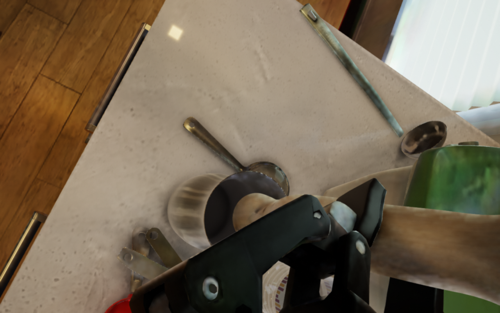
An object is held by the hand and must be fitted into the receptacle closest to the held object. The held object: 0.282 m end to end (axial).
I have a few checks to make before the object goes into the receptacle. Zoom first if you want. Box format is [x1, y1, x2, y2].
[160, 140, 320, 300]
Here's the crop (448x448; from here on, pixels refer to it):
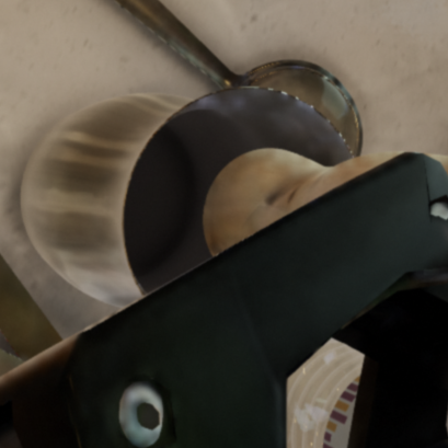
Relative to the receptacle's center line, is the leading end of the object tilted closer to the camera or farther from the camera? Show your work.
If it were straight, the object would be seen about 24° from end-on
It's seen about 18° from end-on
Its back end leans 24 - 18 = 6° closer to the camera, so its leading end points farther from the camera
Final answer: Farther
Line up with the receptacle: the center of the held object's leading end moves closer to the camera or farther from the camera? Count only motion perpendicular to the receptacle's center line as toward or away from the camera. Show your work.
Leading end at (268, 217), receptacle at (249, 217)
Gap along the axis ≈ 2.9 mm
Pushed straight in, it lands at (264, 217)
Its miss has a component of 14.5 px farther from the camera
Scale that way ≈ 2.99 px/mm
Offset = 14.5 / 2.99 = 4.8 mm
Final answer: Closer
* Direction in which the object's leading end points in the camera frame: [-0.29, 0.09, 0.95]
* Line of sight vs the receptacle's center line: 23°
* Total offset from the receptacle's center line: 4.9 mm
